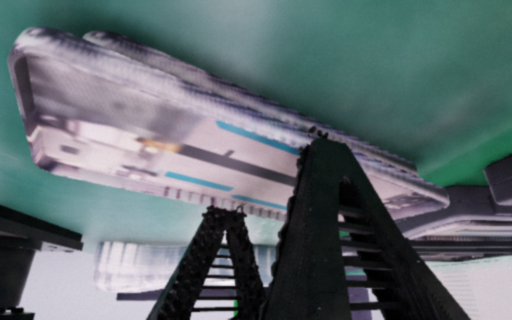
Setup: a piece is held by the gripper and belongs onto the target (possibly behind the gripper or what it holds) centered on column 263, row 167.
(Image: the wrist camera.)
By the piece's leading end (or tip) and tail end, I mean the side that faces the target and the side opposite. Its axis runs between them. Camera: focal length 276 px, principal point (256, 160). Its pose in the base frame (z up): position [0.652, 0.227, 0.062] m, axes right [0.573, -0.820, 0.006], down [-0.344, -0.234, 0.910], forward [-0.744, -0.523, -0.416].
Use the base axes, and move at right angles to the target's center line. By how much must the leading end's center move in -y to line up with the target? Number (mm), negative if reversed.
+8.3
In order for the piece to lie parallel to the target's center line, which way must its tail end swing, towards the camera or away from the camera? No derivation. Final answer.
Away
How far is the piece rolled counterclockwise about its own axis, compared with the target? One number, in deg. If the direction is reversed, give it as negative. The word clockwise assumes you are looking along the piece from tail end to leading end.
+3
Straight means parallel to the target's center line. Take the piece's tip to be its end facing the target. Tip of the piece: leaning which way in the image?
Right
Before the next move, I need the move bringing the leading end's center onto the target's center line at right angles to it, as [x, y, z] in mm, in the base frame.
[-10.1, -8.3, 0.0]
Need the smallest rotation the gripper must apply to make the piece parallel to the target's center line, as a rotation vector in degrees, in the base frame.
[3, 0, 0]
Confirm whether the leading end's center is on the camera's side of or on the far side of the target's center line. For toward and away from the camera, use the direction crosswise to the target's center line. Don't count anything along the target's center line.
Camera's side
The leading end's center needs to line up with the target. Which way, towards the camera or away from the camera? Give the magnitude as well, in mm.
Away, 13.0 mm
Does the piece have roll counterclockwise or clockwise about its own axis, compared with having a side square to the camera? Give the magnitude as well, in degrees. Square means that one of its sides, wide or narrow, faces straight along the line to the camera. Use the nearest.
Clockwise, 32°
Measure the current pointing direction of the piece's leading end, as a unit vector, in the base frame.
[-0.01, -0.06, -1.00]
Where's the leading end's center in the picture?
(262, 172)
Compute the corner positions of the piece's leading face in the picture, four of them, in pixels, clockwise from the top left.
(15, 6), (453, 189), (333, 221), (42, 153)
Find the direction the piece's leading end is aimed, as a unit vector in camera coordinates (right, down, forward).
[0.04, -0.89, 0.45]
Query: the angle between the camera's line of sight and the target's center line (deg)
67°
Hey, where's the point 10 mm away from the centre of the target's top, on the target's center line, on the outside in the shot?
(263, 186)
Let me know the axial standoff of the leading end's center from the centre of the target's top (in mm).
8.2 mm
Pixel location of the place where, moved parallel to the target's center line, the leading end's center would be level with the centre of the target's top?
(262, 156)
